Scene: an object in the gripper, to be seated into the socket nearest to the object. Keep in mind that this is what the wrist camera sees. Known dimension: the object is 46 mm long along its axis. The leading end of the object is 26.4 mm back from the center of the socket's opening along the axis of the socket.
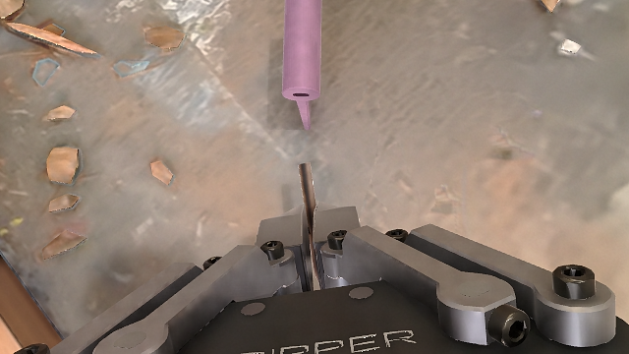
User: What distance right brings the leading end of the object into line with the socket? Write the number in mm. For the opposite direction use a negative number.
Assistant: -1.7

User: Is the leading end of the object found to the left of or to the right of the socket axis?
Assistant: right

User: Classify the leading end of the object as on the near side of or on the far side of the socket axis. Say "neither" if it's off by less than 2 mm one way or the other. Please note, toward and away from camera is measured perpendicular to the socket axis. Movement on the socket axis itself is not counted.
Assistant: neither

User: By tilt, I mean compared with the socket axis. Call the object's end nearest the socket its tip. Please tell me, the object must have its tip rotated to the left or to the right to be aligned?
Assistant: To the right.

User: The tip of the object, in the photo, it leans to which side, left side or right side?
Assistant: left

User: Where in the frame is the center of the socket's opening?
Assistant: [301, 94]

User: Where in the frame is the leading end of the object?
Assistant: [304, 163]

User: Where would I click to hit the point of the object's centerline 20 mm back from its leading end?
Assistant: [312, 216]

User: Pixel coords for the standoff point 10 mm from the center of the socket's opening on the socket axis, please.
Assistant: [300, 120]

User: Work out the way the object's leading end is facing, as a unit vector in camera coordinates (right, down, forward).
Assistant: [-0.16, -0.97, 0.20]

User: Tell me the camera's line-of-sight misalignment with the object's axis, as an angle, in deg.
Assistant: 77 deg
